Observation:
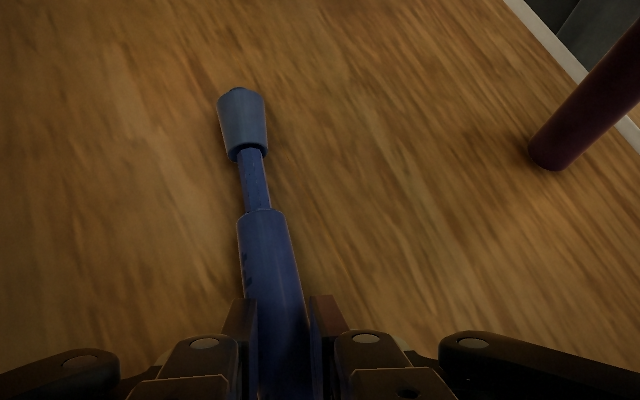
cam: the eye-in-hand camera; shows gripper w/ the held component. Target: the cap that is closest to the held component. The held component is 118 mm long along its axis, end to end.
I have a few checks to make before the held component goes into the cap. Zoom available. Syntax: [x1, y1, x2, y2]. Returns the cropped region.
[200, 120, 310, 230]
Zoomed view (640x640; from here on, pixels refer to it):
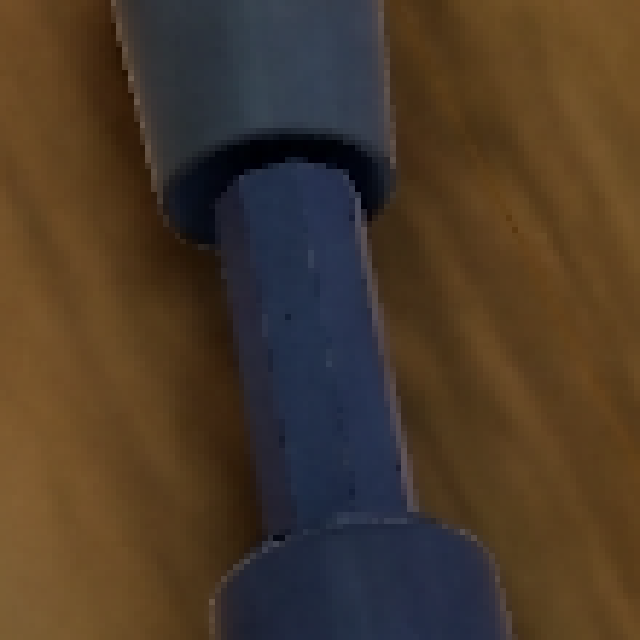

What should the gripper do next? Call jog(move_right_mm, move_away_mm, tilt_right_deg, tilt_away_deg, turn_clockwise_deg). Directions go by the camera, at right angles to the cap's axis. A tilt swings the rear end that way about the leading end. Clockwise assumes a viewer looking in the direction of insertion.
jog(-0.4, 1.6, -1, 1, 0)

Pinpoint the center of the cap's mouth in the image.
(279, 196)

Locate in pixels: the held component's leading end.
(287, 201)

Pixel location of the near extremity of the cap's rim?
(269, 136)

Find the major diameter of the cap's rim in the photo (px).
213

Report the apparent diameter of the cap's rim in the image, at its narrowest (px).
115

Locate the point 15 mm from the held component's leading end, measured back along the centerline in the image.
(323, 411)

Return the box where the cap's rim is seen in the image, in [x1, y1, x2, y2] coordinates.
[173, 135, 384, 254]

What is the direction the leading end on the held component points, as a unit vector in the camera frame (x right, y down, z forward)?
[-0.21, -0.87, 0.44]

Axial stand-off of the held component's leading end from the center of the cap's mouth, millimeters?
1.5 mm

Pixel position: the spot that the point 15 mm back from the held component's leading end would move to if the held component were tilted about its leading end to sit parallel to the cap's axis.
(321, 413)

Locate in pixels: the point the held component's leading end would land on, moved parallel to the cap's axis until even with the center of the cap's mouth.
(284, 182)

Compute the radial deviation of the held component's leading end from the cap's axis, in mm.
1.6
